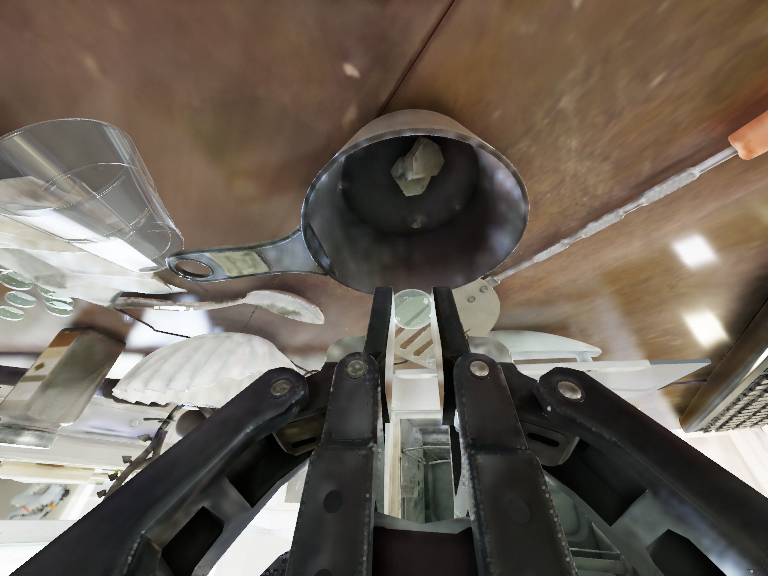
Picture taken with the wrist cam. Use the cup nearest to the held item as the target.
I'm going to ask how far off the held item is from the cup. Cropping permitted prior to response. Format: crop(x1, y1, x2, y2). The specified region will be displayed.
crop(200, 0, 640, 440)
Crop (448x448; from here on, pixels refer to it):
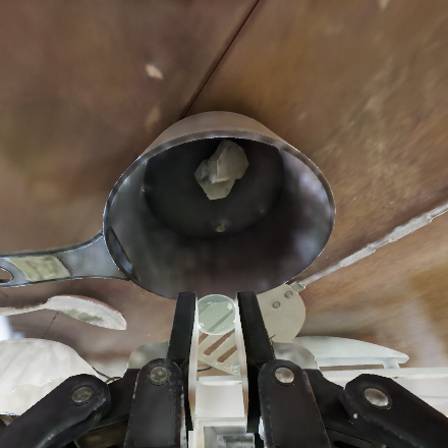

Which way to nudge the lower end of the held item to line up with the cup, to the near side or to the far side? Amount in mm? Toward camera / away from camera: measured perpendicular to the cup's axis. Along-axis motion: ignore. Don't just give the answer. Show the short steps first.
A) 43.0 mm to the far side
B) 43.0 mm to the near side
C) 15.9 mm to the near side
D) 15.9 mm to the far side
Leading end at [215, 309], cup at [215, 245]
Gap along the axis ≈ 20.5 mm
Pushed straight in, it lands at [215, 271]
Its miss has a component of 26.1 px to the far side
Scale that way ≈ 1.64 px/mm
Offset = 26.1 / 1.64 = 15.9 mm
Answer: C

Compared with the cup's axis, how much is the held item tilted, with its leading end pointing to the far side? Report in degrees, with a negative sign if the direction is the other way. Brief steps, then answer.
If it were straight, the held item would be seen about 57° from end-on
It's seen about 42° from end-on
Its rear end leans 57 - 42 = 15° to the near side, so its leading end points to the far side
Answer: +15
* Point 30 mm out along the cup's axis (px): [215, 306]
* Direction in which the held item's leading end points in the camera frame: [0.06, -0.62, 0.78]
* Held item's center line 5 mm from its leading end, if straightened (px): [215, 320]
